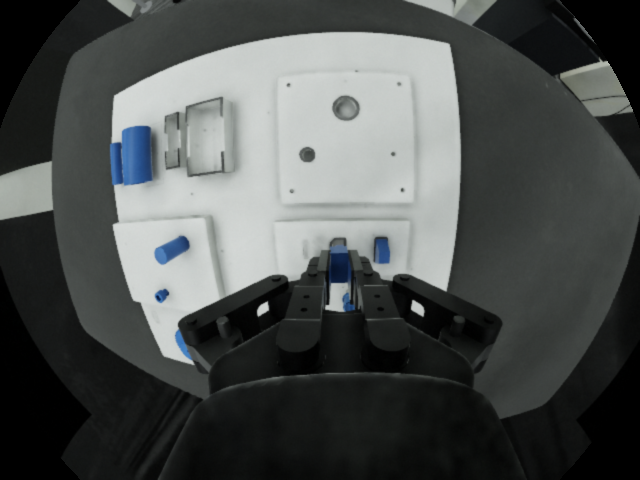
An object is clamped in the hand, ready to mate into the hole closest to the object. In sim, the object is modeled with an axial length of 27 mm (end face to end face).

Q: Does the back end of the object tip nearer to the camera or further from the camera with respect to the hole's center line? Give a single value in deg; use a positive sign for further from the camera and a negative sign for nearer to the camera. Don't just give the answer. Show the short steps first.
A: If it were straight, the object would be seen about 21° from end-on
It's seen about 17° from end-on
Its back end leans 21 - 17 = 4° nearer to the camera, so its leading end points further from the camera
Final answer: -4
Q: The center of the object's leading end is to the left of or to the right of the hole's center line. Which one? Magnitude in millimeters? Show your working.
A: Leading end at [338, 255], hole at [338, 250]
Gap along the axis ≈ 19.4 mm
Pushed straight in, it lands at [338, 247]
Its miss has a component of 0.5 px to the right
Scale that way ≈ 1.18 px/mm
Offset = 0.5 / 1.18 = 0.4 mm
Final answer: 0.4 mm right
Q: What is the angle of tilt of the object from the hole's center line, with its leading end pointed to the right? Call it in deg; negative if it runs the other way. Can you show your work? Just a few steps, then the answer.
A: Leading end at [338, 255]
20 mm back along its center line: [339, 264]
If it were straight, that would be at [338, 266]
The difference has a component of 0.6 px to the right
At about 1.45 px/mm, that's 0.6 / 1.45 = 0.4 mm
Its back end leans asin(0.4 / 20) = 1° that way, so its leading end points to the left
Final answer: -1
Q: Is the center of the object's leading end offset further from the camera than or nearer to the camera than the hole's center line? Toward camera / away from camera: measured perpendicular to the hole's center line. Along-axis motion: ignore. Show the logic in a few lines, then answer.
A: Leading end at [338, 255], hole at [338, 250]
Gap along the axis ≈ 19.4 mm
Pushed straight in, it lands at [338, 247]
Its miss has a component of 2.8 px nearer to the camera
Scale that way ≈ 1.11 px/mm
Offset = 2.8 / 1.11 = 2.5 mm
Final answer: nearer
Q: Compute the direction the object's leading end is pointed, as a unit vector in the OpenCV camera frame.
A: [0.06, -0.23, 0.97]
